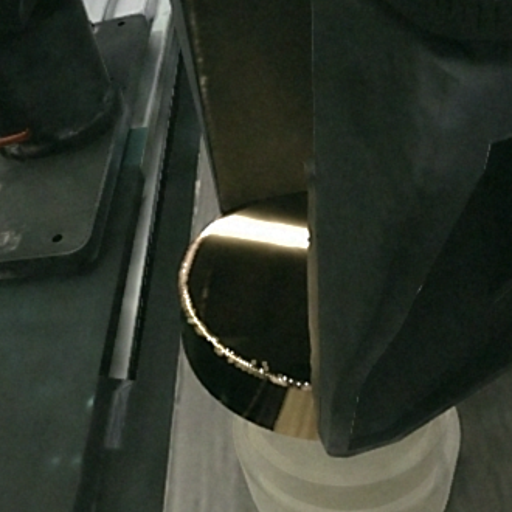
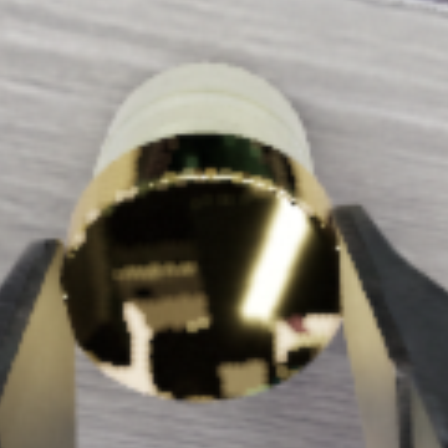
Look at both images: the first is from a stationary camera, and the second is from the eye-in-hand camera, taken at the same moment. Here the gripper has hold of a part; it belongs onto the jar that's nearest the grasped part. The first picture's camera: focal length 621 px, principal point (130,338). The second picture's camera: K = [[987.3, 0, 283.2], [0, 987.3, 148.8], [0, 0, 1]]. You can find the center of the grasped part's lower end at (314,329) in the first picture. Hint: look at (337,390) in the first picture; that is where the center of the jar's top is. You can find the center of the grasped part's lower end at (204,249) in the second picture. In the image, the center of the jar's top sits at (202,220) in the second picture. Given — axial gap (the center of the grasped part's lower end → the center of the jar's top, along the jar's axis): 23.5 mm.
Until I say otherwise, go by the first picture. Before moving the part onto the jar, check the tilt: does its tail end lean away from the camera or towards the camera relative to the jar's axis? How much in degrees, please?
4 degrees away
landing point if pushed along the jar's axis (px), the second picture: (207,206)
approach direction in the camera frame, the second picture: [-0.05, -0.32, 0.94]
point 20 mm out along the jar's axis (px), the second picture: (199,258)
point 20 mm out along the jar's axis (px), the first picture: (333,339)
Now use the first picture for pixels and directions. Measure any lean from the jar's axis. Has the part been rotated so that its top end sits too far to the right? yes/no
yes
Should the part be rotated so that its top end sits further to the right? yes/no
no
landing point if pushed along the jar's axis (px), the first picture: (320,389)
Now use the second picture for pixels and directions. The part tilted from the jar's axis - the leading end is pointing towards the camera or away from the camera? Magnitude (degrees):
11 degrees towards
